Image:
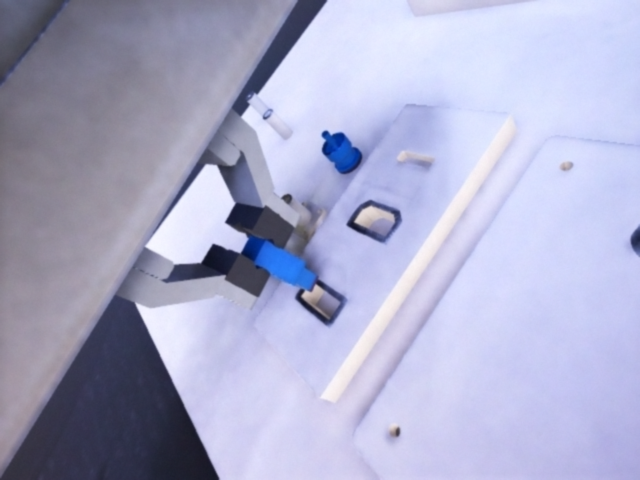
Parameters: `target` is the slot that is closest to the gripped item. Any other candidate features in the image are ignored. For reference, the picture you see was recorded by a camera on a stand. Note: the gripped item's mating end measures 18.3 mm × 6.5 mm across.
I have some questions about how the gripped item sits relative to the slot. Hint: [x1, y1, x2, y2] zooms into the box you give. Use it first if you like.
[250, 220, 380, 350]
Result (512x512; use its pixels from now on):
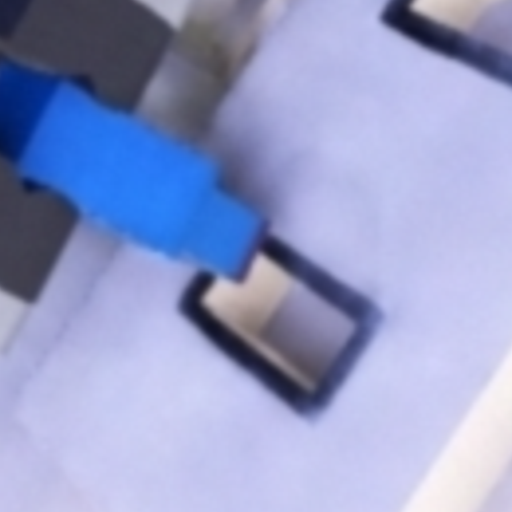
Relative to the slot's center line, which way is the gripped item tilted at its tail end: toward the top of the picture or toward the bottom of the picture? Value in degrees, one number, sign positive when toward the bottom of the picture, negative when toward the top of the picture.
1
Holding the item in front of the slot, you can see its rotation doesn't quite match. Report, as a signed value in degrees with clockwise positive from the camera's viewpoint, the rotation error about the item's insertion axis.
-11 degrees
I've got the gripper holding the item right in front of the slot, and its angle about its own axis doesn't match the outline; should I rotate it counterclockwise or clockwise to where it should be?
Rotate it 11° clockwise.
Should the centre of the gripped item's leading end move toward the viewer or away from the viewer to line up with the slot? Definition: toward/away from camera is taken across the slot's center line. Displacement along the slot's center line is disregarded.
toward
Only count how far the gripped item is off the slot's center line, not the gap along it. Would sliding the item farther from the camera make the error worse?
Yes
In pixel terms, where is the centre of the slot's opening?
[273, 311]
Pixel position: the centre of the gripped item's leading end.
[195, 232]
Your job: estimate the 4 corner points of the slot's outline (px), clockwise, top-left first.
[239, 236], [359, 324], [311, 395], [194, 300]
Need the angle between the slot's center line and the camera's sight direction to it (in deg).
44
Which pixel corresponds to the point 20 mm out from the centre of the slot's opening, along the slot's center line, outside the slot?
[138, 226]
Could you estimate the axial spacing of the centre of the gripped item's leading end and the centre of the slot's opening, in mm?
4
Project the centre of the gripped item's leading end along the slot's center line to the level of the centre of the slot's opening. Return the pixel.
[219, 248]
